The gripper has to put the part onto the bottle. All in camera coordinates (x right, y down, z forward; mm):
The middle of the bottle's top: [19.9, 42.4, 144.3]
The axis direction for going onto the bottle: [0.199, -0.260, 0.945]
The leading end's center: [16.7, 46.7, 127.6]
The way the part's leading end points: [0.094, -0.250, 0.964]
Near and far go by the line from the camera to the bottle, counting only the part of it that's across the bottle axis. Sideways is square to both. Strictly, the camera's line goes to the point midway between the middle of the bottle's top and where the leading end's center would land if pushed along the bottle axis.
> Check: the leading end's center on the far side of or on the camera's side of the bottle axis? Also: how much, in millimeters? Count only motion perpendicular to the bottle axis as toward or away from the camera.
0 mm
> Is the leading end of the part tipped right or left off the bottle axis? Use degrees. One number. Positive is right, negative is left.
-6
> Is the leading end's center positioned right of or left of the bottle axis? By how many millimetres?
0 mm
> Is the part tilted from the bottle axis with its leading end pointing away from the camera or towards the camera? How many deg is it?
away, 1 degree
